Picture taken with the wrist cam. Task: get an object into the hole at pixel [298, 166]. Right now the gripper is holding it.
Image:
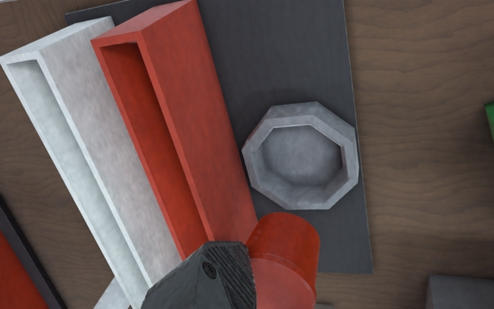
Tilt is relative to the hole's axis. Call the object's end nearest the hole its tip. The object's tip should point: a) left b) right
a

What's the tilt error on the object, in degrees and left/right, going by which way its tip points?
3° right

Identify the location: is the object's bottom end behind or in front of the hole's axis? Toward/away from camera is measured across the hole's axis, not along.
Behind

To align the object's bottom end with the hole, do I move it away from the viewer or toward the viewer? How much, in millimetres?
Toward, 29.5 mm

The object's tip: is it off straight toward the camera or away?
Toward, by 3°.
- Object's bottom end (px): [287, 236]
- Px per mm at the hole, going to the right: 2.1
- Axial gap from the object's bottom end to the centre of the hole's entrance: 18.1 mm
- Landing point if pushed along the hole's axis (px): [293, 212]
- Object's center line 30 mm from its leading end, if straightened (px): [274, 284]
